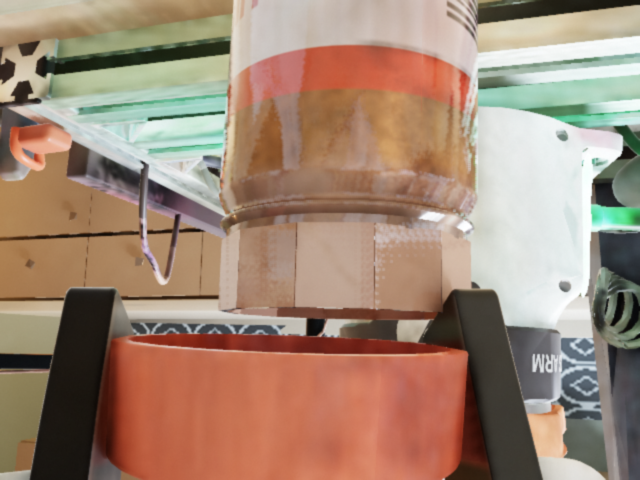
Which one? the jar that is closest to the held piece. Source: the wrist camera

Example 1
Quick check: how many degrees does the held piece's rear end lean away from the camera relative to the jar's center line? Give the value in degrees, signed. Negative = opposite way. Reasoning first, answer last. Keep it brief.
Leading end at (291, 341)
10 mm back along its center line: (288, 403)
If it were straight, that would be at (289, 403)
The difference has a component of 0.4 px away from the camera
At about 0.7 px/mm, that's 0.4 / 0.7 = 0.6 mm
Its rear end leans asin(0.6 / 10) = 3° that way, so its leading end points toward the camera
Final answer: +3
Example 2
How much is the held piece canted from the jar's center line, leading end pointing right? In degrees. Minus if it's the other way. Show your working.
Leading end at (291, 341)
10 mm back along its center line: (288, 403)
If it were straight, that would be at (289, 403)
The difference has a component of 0.6 px left
At about 6.15 px/mm, that's 0.6 / 6.15 = 0.1 mm
Its rear end leans asin(0.1 / 10) = 1° that way, so its leading end points right
Final answer: +1
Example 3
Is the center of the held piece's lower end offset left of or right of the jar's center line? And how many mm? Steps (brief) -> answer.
Leading end at (291, 341), jar at (344, 314)
Gap along the axis ≈ 5.6 mm
Pushed straight on, it lands at (292, 307)
Its miss has a component of 51.4 px left
Scale that way ≈ 5.42 px/mm
Offset = 51.4 / 5.42 = 9.5 mm
Final answer: Left, 9.5 mm
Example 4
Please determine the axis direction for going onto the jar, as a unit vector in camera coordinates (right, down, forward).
[0.03, -0.99, 0.17]
